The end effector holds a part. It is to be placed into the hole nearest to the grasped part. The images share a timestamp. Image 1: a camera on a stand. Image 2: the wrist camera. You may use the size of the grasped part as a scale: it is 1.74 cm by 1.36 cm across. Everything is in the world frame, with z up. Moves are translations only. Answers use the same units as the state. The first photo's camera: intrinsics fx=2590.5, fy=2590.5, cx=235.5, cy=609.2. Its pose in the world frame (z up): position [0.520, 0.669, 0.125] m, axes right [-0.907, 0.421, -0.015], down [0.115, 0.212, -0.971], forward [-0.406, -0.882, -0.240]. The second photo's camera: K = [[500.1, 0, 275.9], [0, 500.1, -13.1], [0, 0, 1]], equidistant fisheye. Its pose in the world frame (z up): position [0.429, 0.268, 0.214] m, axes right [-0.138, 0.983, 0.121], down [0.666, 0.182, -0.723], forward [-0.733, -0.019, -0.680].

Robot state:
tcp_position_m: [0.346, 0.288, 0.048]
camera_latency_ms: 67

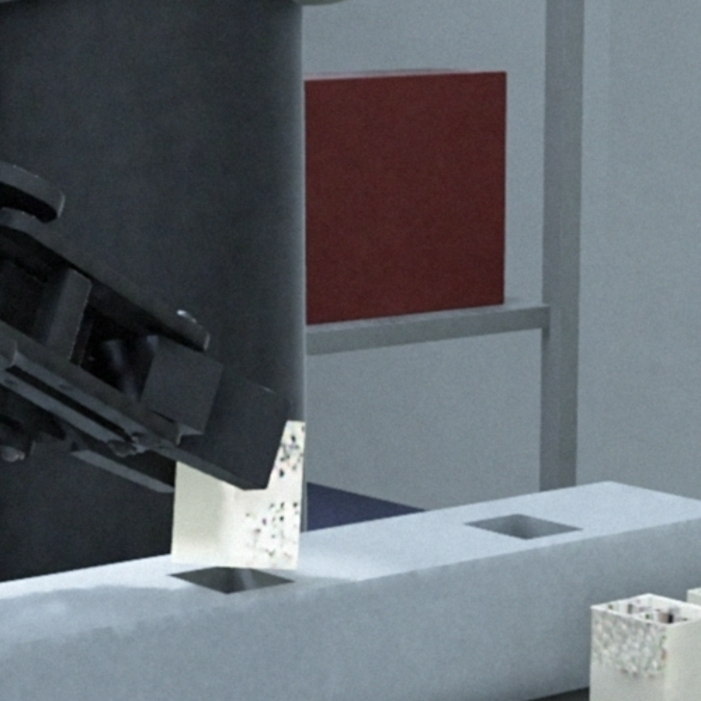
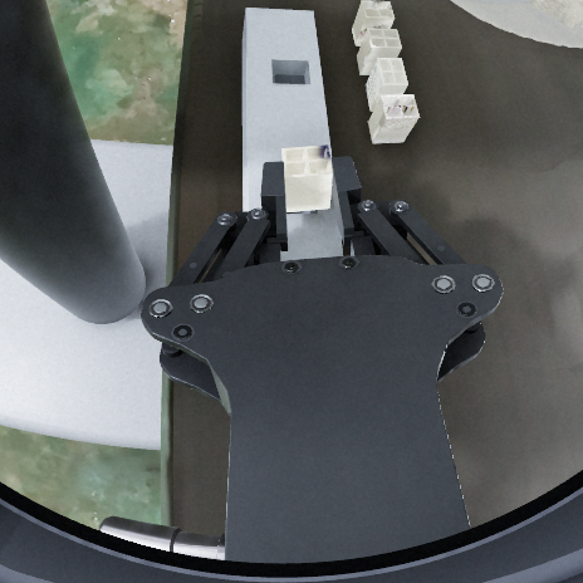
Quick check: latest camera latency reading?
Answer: 67 ms
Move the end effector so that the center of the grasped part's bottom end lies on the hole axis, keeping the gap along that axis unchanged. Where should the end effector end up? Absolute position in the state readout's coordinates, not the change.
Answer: [0.346, 0.286, 0.048]
